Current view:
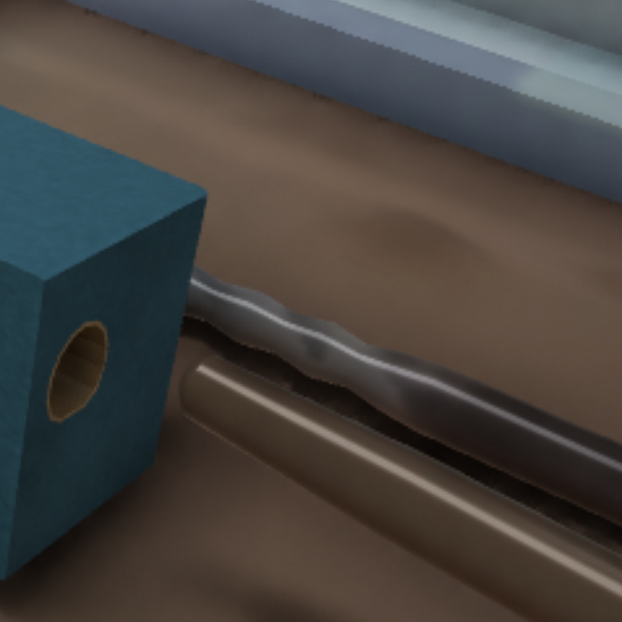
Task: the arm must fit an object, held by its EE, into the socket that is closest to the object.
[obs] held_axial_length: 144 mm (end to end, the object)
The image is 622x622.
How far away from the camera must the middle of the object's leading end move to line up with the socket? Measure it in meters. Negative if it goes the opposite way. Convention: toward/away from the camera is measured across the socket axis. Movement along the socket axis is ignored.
0.0000
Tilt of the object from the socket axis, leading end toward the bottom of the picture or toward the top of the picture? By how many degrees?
4° up
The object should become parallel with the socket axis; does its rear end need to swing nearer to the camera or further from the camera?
nearer
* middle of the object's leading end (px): (185, 378)
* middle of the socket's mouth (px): (78, 372)
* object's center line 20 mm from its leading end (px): (388, 489)
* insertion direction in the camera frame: [-0.84, -0.44, 0.32]
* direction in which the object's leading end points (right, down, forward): [-0.83, -0.50, 0.26]
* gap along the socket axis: 0.0094 m
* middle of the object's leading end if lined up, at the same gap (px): (169, 414)
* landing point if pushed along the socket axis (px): (95, 336)
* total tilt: 5°
